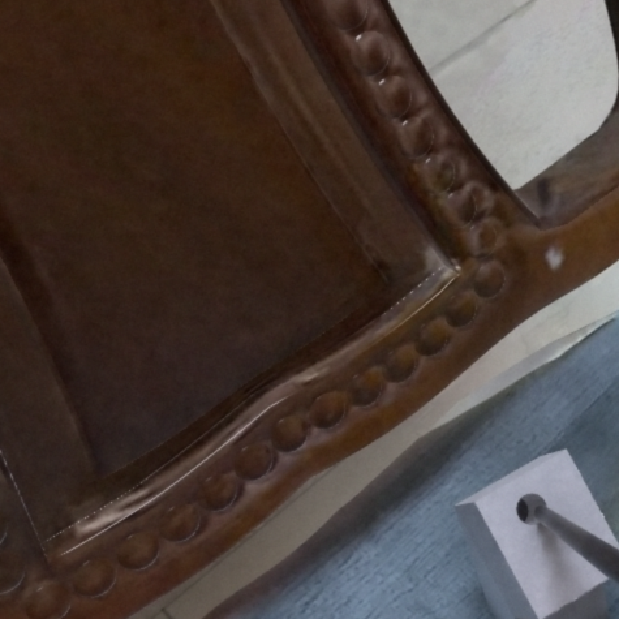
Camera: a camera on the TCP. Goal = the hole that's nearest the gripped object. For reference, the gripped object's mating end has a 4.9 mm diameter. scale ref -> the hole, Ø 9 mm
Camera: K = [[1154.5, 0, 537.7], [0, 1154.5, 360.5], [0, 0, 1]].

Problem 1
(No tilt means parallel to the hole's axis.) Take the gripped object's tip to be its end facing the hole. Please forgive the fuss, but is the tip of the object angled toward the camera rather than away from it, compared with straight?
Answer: No

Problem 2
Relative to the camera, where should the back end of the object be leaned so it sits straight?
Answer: Away from the camera

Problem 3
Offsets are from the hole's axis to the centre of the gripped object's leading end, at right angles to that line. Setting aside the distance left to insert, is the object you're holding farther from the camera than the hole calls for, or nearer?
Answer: Farther

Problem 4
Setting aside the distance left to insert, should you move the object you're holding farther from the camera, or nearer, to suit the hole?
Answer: Nearer

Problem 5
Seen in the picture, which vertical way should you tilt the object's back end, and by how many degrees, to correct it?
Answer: Up, 8°

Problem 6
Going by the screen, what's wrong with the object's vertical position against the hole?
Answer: It's low

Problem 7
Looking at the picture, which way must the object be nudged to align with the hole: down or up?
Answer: Up
